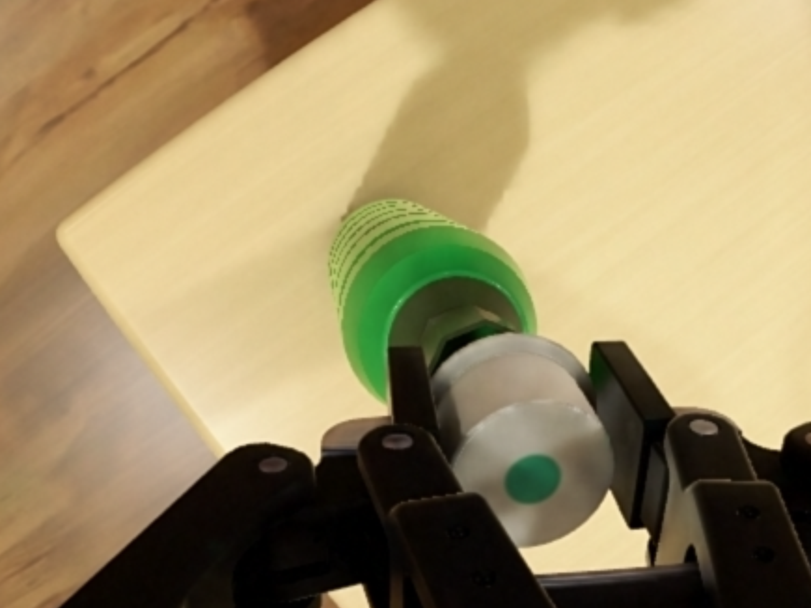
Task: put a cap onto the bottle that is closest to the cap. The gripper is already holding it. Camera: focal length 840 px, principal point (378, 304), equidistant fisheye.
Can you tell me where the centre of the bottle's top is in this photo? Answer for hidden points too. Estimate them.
(482, 378)
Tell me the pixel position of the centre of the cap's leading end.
(507, 417)
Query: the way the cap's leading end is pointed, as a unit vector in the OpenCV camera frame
[-0.06, -0.34, 0.94]
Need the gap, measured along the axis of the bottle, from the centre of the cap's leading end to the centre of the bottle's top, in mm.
39.6 mm
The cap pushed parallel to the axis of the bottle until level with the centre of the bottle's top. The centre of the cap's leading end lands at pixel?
(466, 366)
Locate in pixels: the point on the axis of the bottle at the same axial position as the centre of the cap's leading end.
(525, 431)
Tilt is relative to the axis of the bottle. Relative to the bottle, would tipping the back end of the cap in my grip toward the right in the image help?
Yes
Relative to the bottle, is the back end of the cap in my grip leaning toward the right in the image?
No
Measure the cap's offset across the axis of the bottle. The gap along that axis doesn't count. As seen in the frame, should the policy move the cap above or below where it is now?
Below
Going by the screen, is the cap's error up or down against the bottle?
The error is up on the screen.
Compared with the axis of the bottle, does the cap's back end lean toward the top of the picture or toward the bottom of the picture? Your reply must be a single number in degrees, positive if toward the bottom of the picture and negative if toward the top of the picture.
+9.3
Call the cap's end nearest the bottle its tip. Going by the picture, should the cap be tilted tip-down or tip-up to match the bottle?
tip-down
